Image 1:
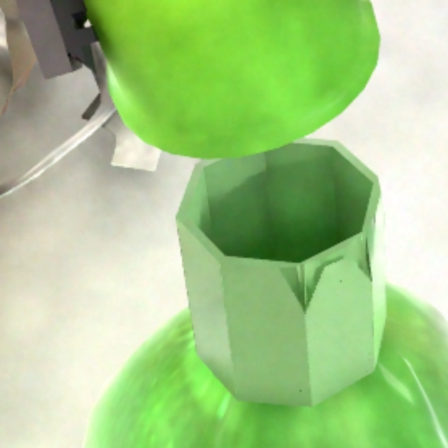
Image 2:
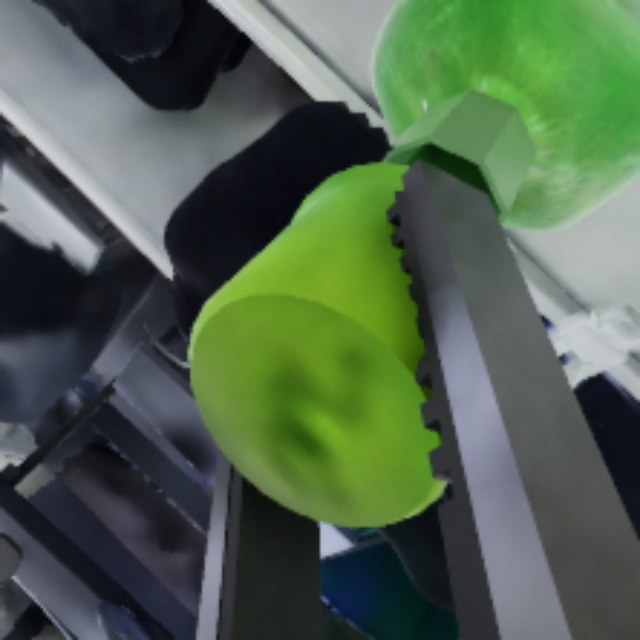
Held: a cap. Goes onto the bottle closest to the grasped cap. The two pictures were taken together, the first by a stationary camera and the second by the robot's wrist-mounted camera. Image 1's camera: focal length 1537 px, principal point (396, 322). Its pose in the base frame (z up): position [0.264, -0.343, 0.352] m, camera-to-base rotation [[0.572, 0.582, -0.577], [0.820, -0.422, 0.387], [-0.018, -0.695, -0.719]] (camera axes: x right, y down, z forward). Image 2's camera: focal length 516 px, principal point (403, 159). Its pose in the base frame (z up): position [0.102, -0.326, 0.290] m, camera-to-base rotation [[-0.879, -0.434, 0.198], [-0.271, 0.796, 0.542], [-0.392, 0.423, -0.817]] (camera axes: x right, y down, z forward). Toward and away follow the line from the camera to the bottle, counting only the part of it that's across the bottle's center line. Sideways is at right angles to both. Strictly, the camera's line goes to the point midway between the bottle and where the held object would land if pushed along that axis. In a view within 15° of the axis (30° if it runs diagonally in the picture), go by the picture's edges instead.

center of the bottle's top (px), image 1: (280, 198)
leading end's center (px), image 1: (246, 63)
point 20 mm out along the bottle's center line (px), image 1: (269, 89)
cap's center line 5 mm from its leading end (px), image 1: (237, 34)
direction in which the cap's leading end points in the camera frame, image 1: [0.15, 0.62, 0.77]
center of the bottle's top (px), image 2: (435, 203)
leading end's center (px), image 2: (392, 266)
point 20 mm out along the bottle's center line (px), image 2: (396, 258)
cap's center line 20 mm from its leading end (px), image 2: (338, 339)
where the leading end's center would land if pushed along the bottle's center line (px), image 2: (442, 194)
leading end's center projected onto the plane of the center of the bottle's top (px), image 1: (261, 203)
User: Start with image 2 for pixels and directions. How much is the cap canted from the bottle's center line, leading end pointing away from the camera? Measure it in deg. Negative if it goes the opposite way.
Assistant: 9
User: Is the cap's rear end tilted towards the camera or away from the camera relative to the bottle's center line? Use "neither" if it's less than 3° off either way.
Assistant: towards
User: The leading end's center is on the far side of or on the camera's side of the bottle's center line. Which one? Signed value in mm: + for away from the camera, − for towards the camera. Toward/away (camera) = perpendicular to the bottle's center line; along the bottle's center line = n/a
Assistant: -2.9
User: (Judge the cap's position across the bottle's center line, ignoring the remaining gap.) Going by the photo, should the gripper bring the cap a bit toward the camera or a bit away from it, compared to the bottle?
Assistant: A bit away from the camera, 2.9 mm.
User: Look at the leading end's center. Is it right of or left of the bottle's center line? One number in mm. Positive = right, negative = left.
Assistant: 0.2
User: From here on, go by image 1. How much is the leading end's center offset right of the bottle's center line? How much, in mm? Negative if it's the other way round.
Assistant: -2.9
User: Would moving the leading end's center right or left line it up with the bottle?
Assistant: right
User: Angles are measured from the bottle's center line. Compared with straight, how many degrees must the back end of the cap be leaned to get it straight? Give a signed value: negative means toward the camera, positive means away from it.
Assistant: +4°
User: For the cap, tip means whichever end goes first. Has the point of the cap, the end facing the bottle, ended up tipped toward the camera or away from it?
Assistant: Away from it
